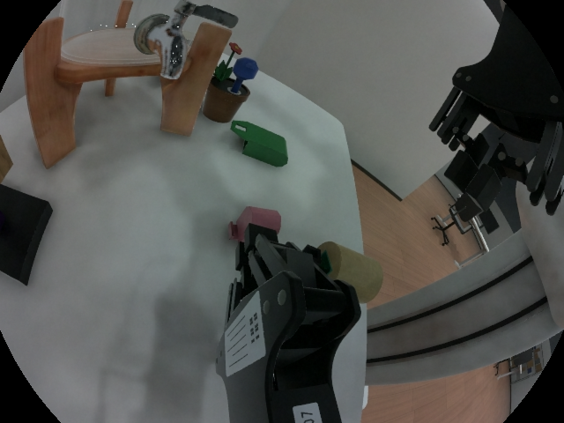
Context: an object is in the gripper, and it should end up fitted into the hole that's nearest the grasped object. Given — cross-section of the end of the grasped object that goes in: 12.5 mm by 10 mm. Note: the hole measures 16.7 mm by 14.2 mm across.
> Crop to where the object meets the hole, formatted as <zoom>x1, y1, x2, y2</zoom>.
<zoom>280, 220, 380, 320</zoom>
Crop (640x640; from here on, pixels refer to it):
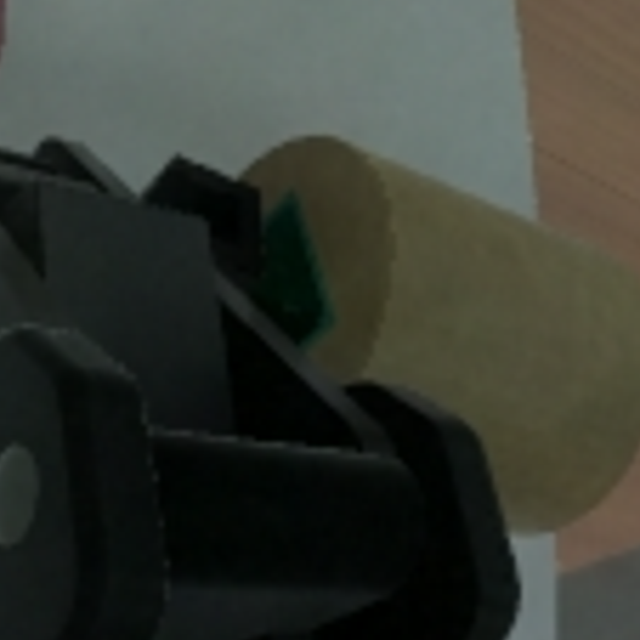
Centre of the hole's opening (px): [266, 300]
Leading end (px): [238, 258]
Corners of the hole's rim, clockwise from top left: [290, 200], [327, 319], [240, 401], [213, 282]
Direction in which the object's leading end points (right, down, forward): [0.89, 0.41, 0.20]
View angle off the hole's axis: 55°
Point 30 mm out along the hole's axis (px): [19, 213]
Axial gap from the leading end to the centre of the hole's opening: 2.2 mm
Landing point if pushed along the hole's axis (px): [254, 264]

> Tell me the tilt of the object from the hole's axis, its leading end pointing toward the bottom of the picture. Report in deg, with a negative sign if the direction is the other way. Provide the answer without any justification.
2

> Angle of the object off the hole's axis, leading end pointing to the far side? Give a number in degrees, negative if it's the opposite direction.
-8

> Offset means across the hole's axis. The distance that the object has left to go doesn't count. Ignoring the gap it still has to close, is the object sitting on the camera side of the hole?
No

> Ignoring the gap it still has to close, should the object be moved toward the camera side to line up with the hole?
Yes
